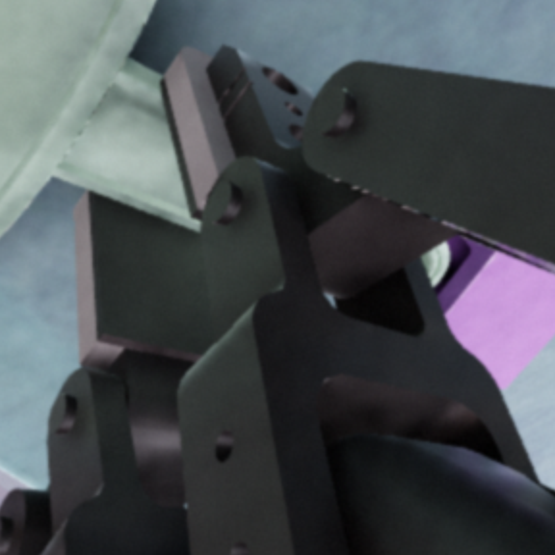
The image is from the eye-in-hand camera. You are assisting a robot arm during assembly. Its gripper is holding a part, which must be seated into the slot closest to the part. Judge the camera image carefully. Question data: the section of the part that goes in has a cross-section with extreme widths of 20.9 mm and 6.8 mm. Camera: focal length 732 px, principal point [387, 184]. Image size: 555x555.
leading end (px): [434, 273]
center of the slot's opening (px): [437, 274]
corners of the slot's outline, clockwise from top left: [456, 227], [472, 251], [418, 320], [404, 296]
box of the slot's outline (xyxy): [404, 227, 472, 320]
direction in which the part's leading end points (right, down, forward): [0.74, 0.39, 0.56]
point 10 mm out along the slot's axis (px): [402, 269]
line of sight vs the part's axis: 50 degrees
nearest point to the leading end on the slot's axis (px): [432, 273]
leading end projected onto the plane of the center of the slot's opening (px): [438, 274]

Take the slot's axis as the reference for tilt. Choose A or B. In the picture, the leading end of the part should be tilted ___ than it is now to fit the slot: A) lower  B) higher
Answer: B

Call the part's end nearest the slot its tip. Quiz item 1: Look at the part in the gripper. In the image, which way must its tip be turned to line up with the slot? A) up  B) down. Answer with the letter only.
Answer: A

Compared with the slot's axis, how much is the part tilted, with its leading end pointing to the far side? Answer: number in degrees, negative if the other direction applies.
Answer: -1

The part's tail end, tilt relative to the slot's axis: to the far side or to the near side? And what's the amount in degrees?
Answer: 1 degree to the far side

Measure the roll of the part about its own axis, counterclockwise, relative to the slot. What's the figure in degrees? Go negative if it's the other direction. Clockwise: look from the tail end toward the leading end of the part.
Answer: 1

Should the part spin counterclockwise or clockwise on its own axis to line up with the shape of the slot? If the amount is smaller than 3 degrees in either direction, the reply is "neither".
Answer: neither
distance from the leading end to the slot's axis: 0.5 mm
